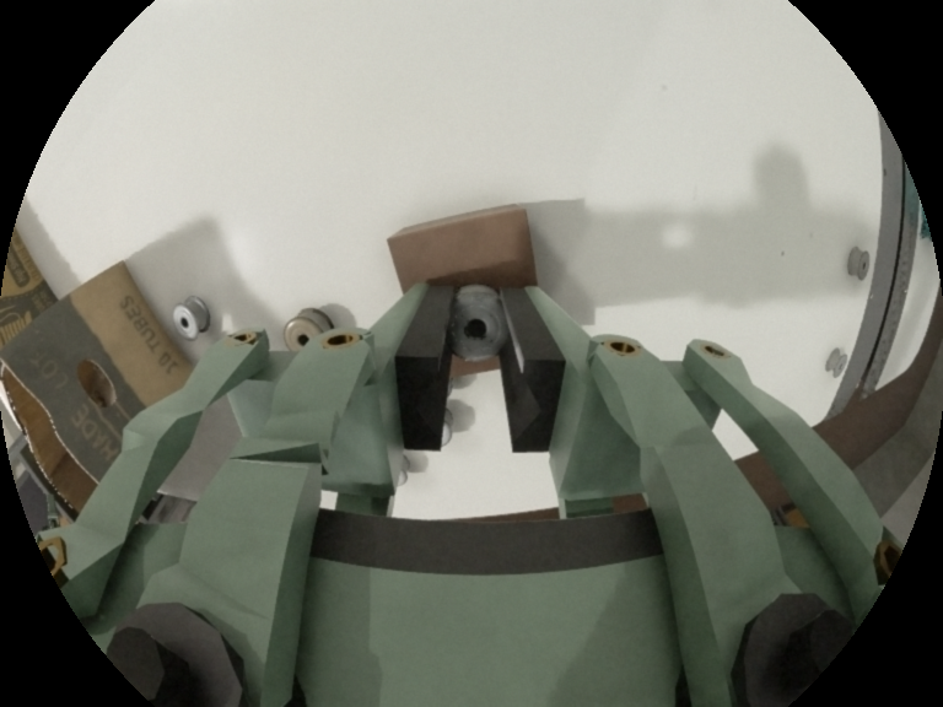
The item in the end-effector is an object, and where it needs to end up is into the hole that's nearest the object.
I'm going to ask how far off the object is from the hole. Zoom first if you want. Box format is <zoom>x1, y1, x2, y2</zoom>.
<zoom>410, 250, 540, 380</zoom>
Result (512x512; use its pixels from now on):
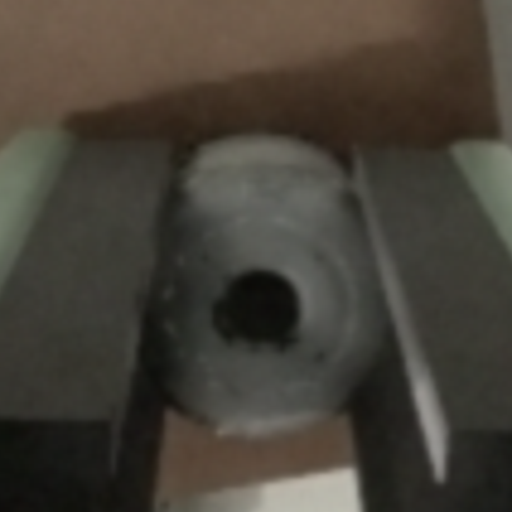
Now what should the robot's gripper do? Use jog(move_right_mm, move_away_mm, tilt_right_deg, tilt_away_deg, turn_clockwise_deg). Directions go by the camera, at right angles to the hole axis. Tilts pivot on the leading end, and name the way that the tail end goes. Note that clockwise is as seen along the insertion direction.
jog(-0.1, 1.5, 0, 5, 0)
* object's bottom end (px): (259, 259)
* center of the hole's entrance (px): (258, 269)
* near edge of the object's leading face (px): (256, 130)
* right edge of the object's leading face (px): (391, 257)
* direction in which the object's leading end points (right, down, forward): [0.00, -0.42, 0.91]
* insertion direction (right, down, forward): [0.00, -0.49, 0.87]
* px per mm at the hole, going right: 11.8
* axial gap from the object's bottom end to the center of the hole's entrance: 1 mm
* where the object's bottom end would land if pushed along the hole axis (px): (259, 252)
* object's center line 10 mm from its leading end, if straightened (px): (260, 310)
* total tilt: 5°
